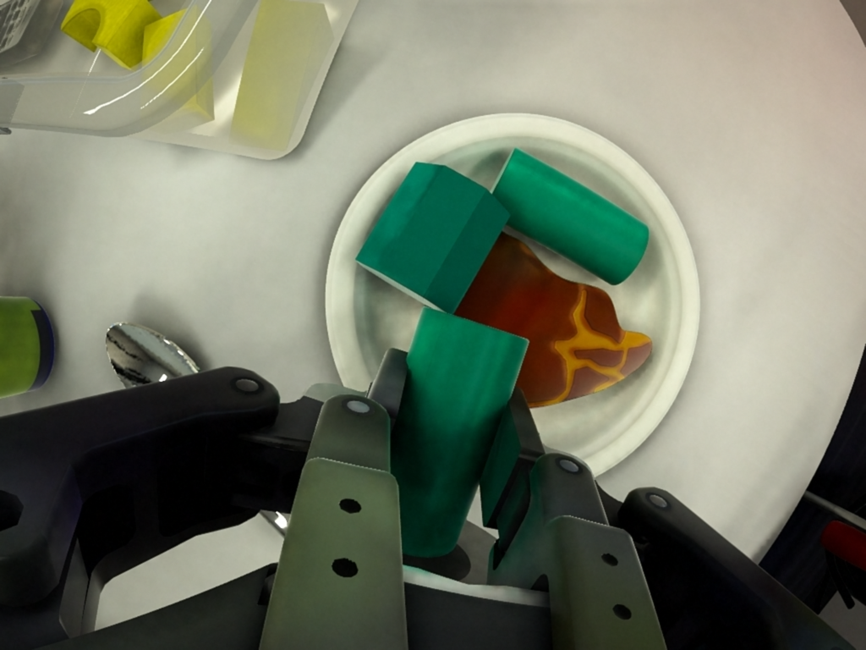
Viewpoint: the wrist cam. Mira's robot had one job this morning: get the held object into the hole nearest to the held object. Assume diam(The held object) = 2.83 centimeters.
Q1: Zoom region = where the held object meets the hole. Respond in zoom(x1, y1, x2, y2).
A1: zoom(220, 220, 600, 600)
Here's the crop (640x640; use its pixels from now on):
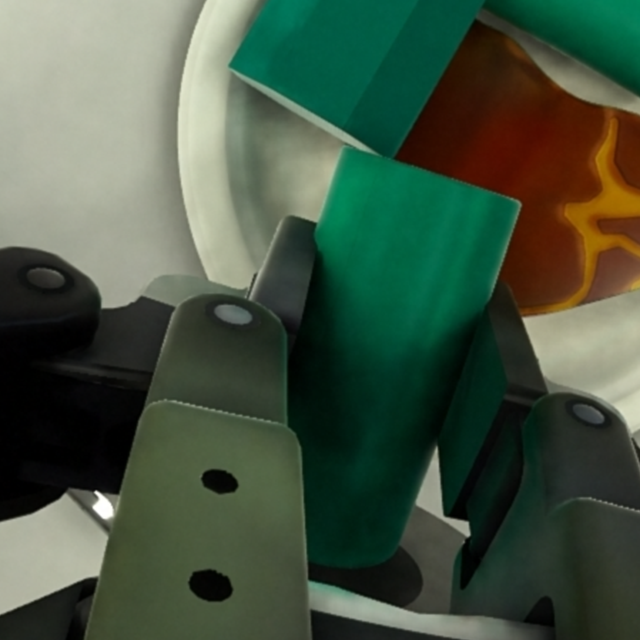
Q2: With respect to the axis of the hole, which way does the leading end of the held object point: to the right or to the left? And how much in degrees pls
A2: 0.4° right
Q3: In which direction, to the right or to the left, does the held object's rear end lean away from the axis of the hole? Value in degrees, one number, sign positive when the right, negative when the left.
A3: -0.4
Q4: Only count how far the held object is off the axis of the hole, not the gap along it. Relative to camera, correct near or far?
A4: Near
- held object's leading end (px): x=315, y=520
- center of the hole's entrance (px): x=332, y=555
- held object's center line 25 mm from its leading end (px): x=362, y=385
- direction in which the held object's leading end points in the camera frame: [-0.31, 0.95, 0.03]
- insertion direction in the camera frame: [-0.31, 0.95, 0.03]
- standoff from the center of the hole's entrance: 4.7 mm
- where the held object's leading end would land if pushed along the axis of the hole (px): x=306, y=543
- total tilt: 0.4°
